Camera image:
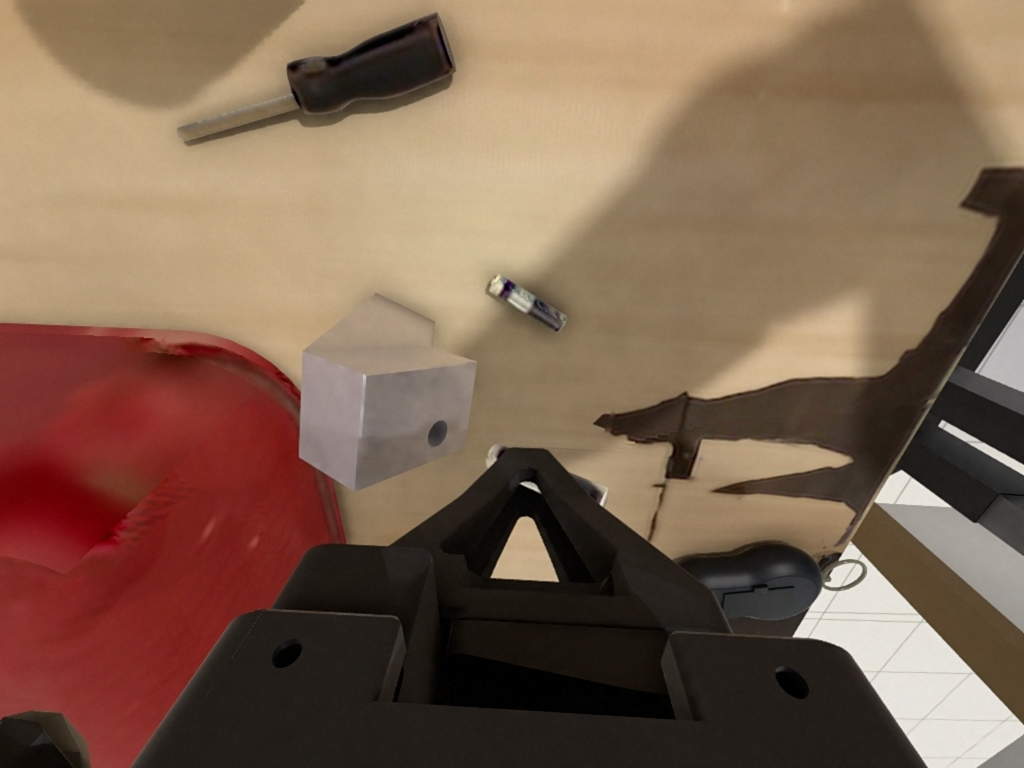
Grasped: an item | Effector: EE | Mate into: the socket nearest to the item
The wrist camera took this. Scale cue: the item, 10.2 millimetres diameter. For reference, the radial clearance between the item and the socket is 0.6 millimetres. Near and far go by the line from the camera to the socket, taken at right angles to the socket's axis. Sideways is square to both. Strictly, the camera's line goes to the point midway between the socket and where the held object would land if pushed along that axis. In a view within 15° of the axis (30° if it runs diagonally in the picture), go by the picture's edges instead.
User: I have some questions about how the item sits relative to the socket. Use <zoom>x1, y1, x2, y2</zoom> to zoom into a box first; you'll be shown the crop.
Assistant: <zoom>410, 390, 520, 500</zoom>
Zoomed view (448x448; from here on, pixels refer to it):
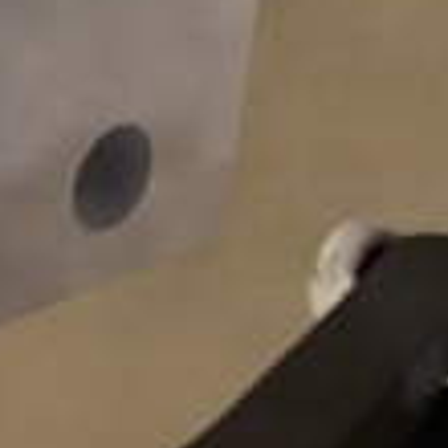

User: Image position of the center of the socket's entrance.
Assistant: (113, 177)

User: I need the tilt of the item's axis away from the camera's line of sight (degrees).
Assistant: 61.5°

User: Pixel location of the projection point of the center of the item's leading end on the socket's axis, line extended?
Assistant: (329, 272)

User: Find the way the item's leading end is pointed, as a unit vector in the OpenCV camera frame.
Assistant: [-0.83, -0.26, 0.49]

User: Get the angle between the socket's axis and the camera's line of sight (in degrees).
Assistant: 53.1°

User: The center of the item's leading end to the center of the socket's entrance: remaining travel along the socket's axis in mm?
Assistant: 27 mm

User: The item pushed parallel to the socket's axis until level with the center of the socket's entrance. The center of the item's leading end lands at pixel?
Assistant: (115, 170)

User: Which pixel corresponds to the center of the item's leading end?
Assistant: (331, 264)

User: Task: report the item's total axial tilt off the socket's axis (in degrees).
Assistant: 0.2°
